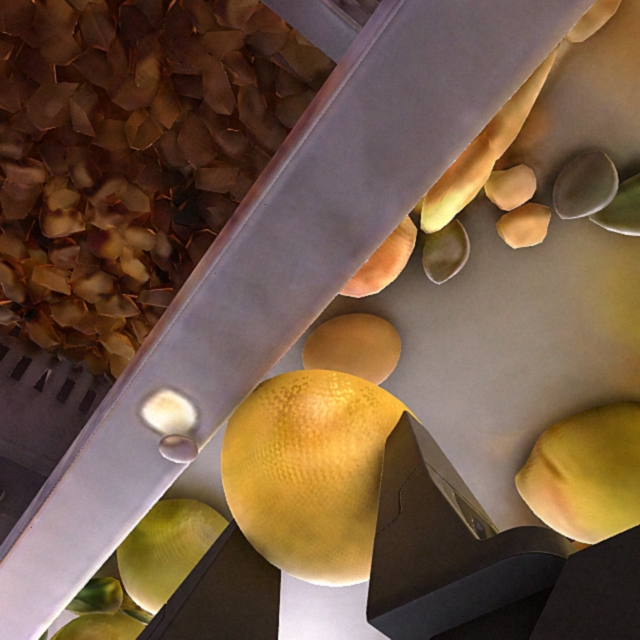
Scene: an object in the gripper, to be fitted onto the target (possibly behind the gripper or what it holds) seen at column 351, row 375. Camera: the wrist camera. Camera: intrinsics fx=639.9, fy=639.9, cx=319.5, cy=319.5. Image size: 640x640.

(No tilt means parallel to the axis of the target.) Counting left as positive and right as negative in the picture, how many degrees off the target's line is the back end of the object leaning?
5°
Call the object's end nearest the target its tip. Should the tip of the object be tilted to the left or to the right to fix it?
The tip should be tilted to the left.
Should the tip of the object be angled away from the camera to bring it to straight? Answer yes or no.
no
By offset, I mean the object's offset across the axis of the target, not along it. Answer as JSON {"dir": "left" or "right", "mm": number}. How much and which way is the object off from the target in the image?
{"dir": "left", "mm": 7.5}
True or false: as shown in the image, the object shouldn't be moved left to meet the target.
True
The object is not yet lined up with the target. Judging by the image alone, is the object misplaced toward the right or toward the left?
Toward the left
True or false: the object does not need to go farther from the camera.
True
